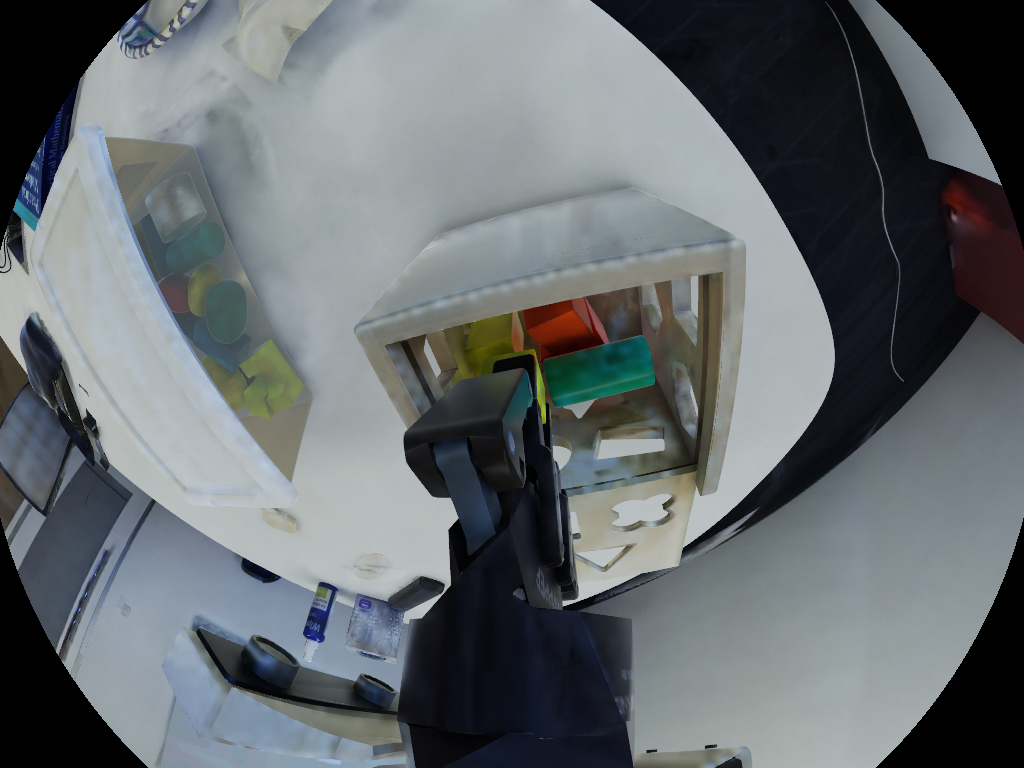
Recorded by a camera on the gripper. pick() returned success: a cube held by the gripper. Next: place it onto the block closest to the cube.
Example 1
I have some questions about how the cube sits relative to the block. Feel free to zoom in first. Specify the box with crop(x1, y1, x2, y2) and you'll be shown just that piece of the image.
crop(400, 240, 600, 440)
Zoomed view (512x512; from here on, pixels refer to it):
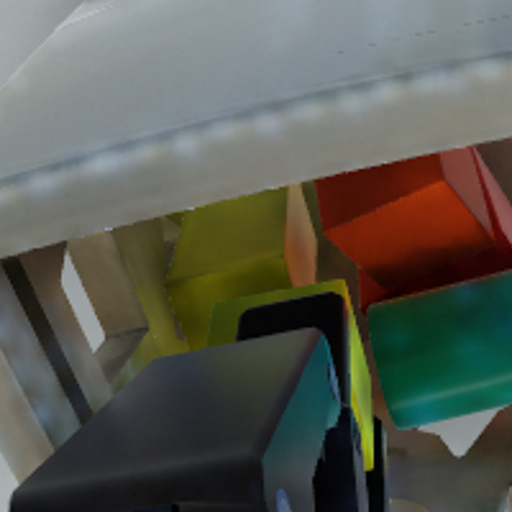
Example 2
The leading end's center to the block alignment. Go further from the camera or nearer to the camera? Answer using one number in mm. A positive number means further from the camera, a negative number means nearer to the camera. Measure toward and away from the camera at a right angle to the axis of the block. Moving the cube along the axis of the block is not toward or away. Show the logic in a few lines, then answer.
Leading end at [294, 341], block at [240, 322]
Gap along the axis ≈ 10.4 mm
Pushed straight on, it lands at [295, 316]
Its miss has a component of 11.3 px nearer to the camera
Scale that way ≈ 3.53 px/mm
Offset = 11.3 / 3.53 = 3.2 mm
Answer: 3.2
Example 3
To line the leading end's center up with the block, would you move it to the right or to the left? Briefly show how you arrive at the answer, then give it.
Leading end at [294, 341], block at [240, 322]
Gap along the axis ≈ 10.4 mm
Pushed straight on, it lands at [295, 316]
Its miss has a component of 54.3 px to the right
Scale that way ≈ 4.24 px/mm
Offset = 54.3 / 4.24 = 12.8 mm
Answer: Left
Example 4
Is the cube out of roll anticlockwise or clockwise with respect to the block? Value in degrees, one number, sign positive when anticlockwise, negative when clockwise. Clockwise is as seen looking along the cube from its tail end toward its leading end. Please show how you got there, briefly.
Across its leading end, its midline runs from [231, 353] to [358, 330]
Matched to the block, that would run from [231, 354] to [358, 329]
So it's rolled about 2° clockwise
Answer: -2
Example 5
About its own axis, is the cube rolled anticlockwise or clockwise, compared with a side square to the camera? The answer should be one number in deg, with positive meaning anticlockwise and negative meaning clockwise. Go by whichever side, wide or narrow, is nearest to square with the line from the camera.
17
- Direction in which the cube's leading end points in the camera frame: [0.04, -0.64, 0.77]
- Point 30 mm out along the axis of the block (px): [229, 401]
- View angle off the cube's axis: 38°
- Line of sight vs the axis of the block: 34°
